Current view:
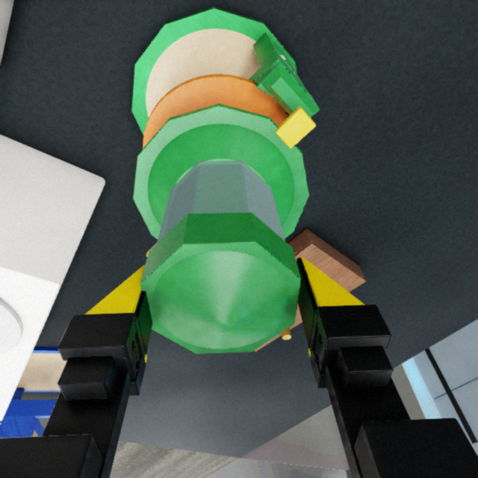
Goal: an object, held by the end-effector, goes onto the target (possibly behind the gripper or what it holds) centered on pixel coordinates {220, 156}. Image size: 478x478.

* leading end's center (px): x=221, y=193
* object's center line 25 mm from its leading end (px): x=221, y=213
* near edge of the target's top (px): x=216, y=76
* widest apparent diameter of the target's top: 153 px
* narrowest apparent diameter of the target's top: 139 px
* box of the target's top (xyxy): [143, 76, 295, 215]
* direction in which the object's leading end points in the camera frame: [-0.04, -0.57, 0.82]
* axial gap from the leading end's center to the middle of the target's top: 0.0454 m
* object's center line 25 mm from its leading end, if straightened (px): x=223, y=218
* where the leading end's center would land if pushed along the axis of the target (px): x=219, y=157
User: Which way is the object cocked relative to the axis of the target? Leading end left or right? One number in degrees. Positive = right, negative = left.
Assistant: 1
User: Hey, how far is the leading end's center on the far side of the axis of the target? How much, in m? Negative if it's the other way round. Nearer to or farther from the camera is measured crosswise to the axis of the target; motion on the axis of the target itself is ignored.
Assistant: 0.0013
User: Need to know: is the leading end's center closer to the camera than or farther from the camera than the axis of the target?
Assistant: farther
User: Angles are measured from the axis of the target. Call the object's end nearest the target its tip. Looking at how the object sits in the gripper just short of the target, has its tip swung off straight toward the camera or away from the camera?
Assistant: Its tip has swung 7° away from the camera.
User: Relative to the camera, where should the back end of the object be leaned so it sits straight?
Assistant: Away from the camera
